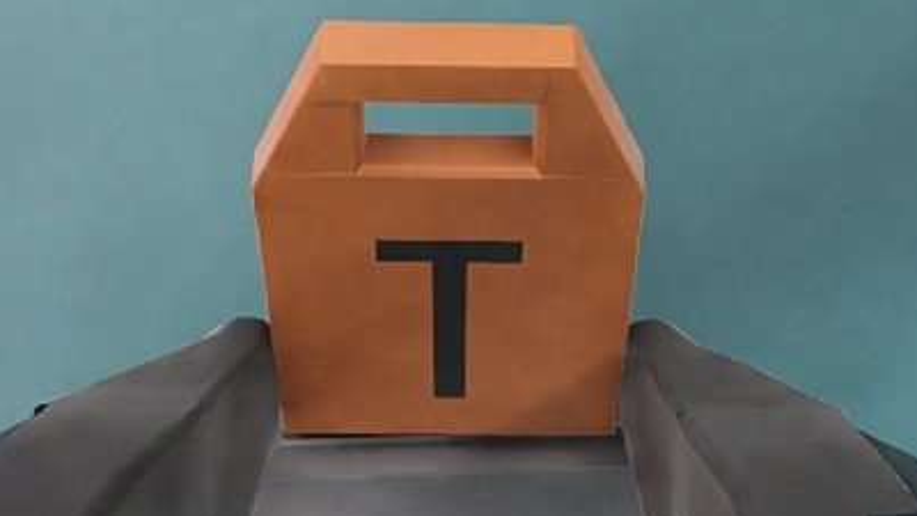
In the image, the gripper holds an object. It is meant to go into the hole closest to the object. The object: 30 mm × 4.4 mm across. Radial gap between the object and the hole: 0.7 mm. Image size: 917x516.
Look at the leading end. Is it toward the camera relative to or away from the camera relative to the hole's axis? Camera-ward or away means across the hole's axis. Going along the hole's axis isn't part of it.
toward
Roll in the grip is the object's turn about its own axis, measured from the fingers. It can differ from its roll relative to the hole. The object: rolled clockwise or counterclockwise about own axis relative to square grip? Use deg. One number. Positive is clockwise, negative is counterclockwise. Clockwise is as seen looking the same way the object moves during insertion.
0
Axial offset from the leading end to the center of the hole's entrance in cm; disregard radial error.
0.23 cm
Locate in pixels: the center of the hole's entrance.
[452, 408]
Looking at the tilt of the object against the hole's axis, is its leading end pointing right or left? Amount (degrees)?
left, 4°
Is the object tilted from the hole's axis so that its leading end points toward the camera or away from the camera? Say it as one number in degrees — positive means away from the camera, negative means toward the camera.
1
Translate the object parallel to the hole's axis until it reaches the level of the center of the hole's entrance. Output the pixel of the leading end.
[452, 429]
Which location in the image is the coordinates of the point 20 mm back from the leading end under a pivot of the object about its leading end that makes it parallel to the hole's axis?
[433, 280]
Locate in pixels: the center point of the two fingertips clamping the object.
[451, 355]
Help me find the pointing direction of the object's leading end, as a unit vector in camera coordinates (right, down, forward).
[-0.04, 0.59, 0.81]
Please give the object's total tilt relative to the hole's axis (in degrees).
4°
